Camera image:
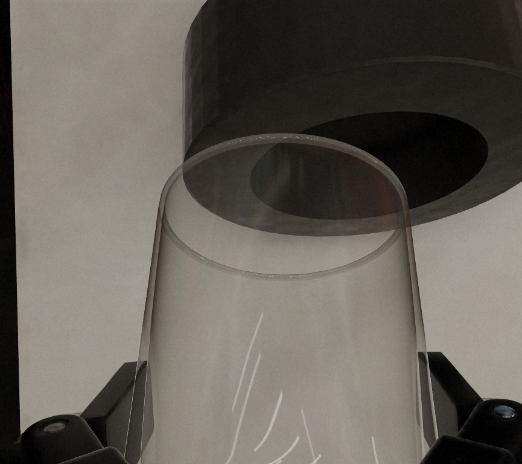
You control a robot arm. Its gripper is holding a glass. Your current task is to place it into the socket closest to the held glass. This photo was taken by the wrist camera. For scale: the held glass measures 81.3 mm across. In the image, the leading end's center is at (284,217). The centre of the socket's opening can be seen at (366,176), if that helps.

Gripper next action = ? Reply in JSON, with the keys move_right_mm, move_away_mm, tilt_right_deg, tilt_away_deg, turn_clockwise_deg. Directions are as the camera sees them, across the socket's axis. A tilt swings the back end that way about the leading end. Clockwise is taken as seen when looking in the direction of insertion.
{"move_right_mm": 30.0, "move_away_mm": 12.9, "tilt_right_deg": 2, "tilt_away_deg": 14, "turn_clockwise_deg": 0}
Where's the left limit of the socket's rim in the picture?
(251,189)
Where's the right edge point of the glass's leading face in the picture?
(407,208)
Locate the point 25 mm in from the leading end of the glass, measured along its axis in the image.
(283,284)
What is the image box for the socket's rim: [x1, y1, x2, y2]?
[250, 111, 488, 219]
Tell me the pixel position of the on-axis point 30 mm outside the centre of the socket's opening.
(376,255)
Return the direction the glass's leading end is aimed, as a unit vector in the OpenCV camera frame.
[-0.01, -0.84, 0.55]
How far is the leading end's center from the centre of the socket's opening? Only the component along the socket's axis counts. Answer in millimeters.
17.7 mm
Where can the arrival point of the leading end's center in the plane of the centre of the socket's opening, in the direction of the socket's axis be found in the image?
(280,170)
